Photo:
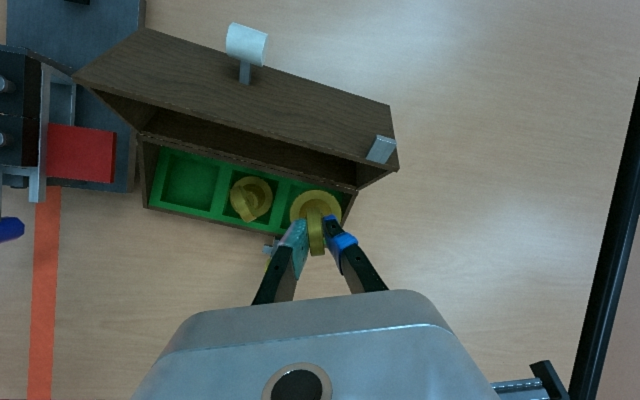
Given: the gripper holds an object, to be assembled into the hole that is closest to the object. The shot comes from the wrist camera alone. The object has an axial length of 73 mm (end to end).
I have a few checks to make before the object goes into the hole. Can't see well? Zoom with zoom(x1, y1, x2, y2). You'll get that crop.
zoom(250, 150, 380, 280)
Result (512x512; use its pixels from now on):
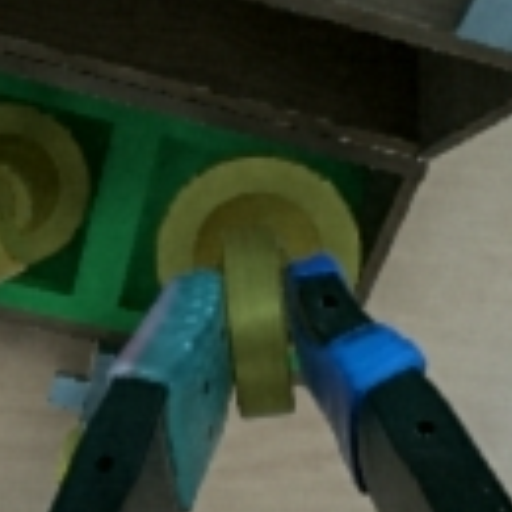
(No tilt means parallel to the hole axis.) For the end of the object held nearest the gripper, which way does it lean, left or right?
left
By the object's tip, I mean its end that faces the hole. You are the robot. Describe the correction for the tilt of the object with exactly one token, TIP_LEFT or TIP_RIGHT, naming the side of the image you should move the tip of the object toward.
TIP_LEFT
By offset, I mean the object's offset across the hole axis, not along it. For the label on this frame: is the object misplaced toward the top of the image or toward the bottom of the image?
Top
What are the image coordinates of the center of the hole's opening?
[225, 241]
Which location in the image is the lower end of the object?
[258, 252]
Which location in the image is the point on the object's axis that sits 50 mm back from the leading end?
[258, 306]
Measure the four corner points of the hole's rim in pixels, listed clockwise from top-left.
[160, 132], [333, 176], [288, 346], [116, 307]
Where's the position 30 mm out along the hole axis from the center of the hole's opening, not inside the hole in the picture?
[238, 262]
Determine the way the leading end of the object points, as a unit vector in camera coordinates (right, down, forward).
[-0.02, -0.12, 0.99]
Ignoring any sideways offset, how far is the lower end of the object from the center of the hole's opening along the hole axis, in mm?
Can't tell exactly from nearly end-on: about 24 to 51 mm. A side view would settle it.
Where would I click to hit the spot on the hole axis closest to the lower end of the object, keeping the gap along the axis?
[246, 275]
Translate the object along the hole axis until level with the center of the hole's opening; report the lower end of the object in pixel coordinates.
[235, 222]
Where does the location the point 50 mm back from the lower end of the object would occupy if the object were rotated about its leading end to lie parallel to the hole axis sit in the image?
[297, 302]
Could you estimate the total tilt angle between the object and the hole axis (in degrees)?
7°
